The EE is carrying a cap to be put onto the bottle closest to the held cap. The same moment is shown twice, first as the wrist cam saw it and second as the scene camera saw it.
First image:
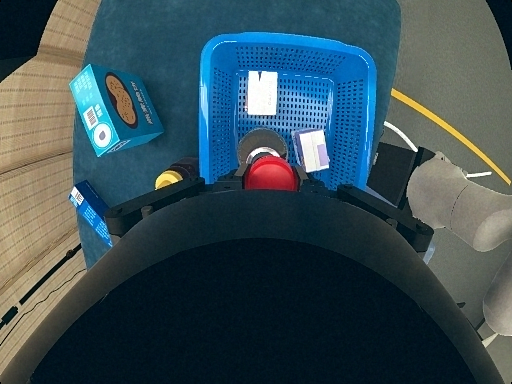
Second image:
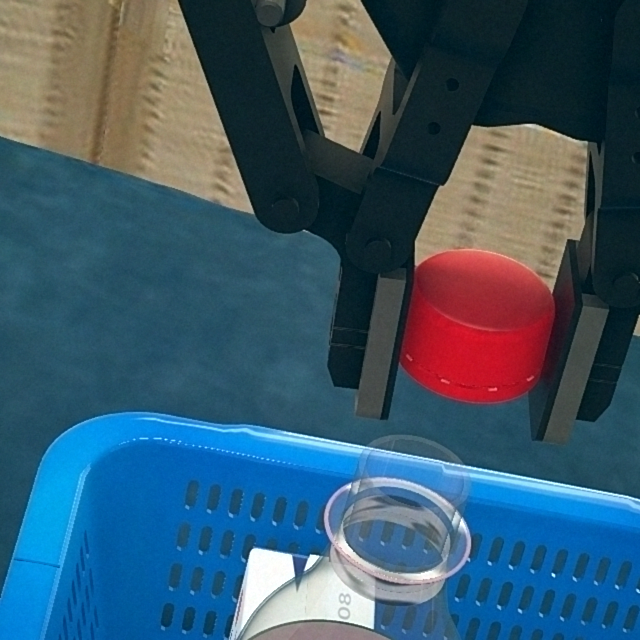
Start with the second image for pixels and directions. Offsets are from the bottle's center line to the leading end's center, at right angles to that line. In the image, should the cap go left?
Yes
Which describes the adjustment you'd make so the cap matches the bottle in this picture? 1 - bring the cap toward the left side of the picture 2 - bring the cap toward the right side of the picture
1
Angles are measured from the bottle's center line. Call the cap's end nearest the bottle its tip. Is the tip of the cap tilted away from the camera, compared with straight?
Yes
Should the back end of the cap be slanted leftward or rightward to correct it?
It should be slanted rightward.
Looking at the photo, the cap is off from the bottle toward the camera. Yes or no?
No
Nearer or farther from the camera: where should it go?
nearer
